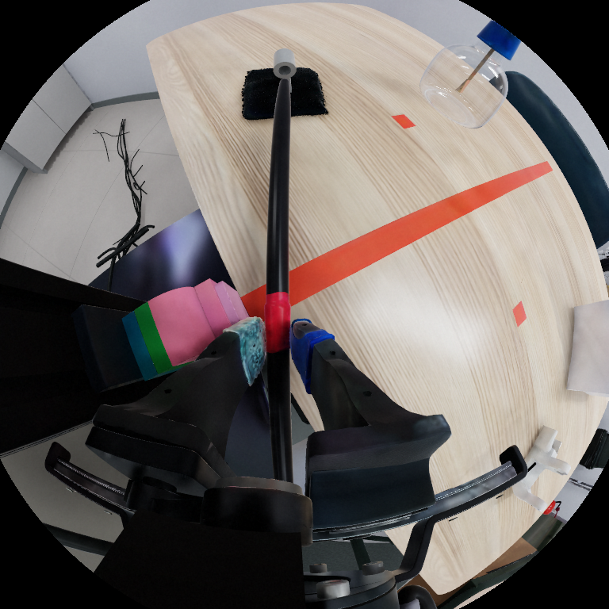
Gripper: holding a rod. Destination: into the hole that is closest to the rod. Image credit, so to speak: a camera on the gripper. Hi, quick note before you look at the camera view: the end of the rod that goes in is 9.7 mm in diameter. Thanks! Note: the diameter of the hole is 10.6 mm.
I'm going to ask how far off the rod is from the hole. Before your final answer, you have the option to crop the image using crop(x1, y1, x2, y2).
crop(230, 20, 330, 120)
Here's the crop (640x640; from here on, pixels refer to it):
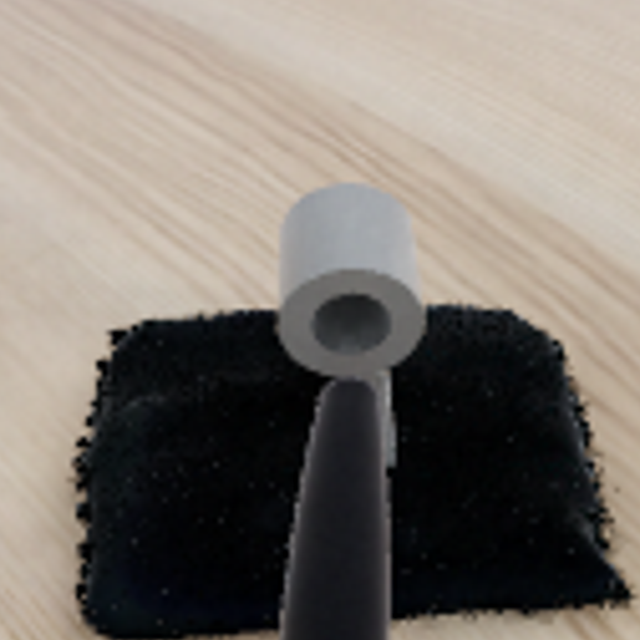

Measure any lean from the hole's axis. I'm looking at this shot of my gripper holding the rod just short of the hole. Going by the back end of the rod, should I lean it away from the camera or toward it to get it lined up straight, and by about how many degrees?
Toward the camera, 4°

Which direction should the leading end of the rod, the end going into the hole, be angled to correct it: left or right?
left

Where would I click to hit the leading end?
(350, 390)

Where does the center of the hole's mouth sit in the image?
(351, 324)

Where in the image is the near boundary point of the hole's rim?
(349, 293)

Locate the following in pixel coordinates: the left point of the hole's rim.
(311, 327)

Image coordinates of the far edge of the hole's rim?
(352, 354)

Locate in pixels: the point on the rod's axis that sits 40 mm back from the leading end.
(337, 568)

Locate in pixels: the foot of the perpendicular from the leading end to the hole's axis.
(355, 390)

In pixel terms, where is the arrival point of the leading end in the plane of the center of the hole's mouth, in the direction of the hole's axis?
(346, 324)

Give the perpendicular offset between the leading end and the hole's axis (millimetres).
1 mm
